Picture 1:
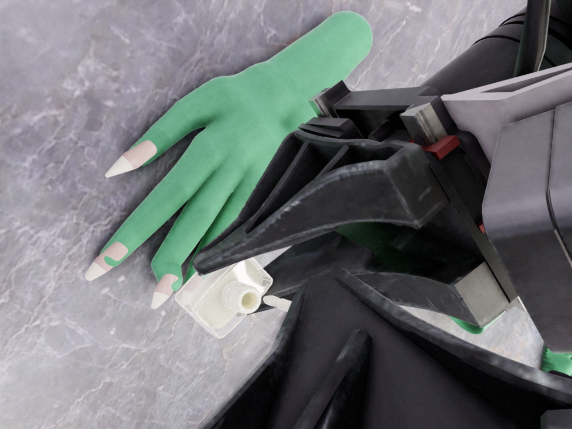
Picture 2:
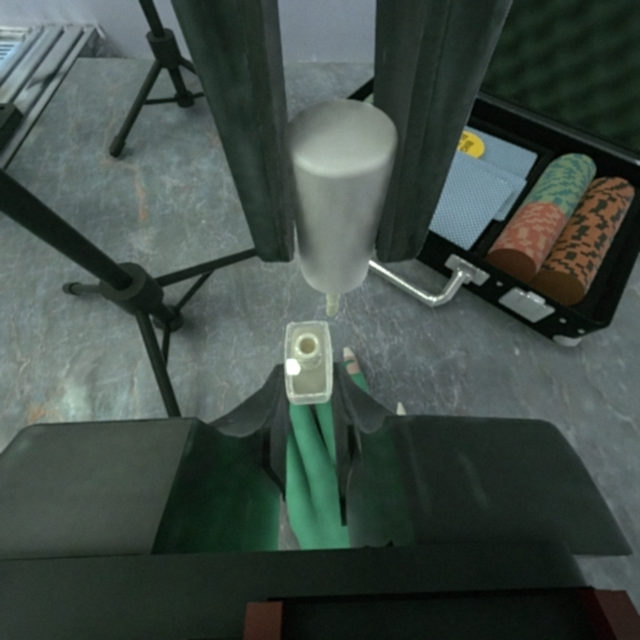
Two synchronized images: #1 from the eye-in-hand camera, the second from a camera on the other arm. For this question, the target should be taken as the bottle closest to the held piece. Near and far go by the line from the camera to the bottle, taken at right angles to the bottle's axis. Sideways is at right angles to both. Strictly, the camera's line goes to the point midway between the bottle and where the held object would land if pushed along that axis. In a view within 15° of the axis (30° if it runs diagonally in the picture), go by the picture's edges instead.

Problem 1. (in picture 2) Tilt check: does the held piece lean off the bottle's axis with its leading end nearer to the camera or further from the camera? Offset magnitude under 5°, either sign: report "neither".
neither
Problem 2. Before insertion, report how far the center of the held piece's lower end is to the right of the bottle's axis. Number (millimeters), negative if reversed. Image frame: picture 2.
8.7
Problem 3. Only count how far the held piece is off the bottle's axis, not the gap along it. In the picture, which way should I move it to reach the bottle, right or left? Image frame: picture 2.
left
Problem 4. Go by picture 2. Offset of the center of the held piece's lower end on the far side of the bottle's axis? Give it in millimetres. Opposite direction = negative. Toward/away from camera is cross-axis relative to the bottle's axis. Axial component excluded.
2.2
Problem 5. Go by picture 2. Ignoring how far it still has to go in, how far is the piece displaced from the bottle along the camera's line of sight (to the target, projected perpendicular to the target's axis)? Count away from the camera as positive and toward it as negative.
+2.2 mm
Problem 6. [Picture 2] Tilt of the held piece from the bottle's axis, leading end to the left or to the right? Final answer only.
right
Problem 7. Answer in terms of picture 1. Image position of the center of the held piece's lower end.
[265, 298]
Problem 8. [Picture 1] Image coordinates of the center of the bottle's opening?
[249, 300]
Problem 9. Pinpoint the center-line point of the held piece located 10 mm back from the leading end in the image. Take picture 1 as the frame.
[280, 303]
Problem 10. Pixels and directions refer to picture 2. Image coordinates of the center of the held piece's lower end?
[332, 313]
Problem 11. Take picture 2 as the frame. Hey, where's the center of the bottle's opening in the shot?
[307, 345]
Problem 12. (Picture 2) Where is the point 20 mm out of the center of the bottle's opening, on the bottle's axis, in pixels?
[305, 327]
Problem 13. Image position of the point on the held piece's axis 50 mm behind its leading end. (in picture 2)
[338, 182]
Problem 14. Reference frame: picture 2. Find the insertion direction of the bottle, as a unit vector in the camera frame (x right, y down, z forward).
[-0.01, 0.39, 0.92]
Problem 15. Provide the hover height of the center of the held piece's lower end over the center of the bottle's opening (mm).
26.8 mm
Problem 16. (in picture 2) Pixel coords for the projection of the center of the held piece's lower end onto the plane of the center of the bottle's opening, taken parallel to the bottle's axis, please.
[329, 340]
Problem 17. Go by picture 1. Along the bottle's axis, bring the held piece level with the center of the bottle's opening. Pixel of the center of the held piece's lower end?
[233, 288]
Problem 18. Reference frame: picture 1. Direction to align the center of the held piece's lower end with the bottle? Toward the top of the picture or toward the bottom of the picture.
down
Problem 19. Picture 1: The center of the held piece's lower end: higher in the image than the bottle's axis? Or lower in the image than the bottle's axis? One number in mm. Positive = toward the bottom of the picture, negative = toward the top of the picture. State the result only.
-2.5
